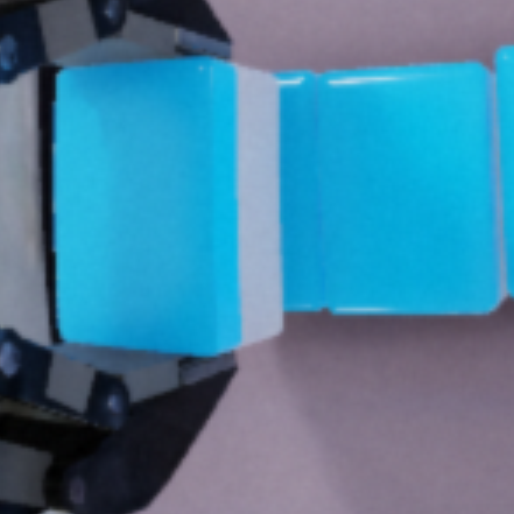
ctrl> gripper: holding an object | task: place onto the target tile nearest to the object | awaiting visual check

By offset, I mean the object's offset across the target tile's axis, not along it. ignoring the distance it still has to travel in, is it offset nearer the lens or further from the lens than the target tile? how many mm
further from the lens, 2.0 mm

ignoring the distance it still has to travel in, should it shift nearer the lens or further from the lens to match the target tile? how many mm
nearer the lens, 2.0 mm

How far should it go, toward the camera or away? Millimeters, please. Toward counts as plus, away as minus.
+2.0 mm

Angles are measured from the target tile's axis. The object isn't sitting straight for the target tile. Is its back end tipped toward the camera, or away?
Away

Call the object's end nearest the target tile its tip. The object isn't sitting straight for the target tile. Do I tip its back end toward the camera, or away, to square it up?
Toward

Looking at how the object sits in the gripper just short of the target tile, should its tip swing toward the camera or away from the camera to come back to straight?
Its tip should swing 4° away from the camera.

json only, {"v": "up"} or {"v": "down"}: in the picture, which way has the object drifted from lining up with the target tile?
{"v": "down"}

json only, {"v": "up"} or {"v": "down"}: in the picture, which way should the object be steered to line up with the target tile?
{"v": "up"}
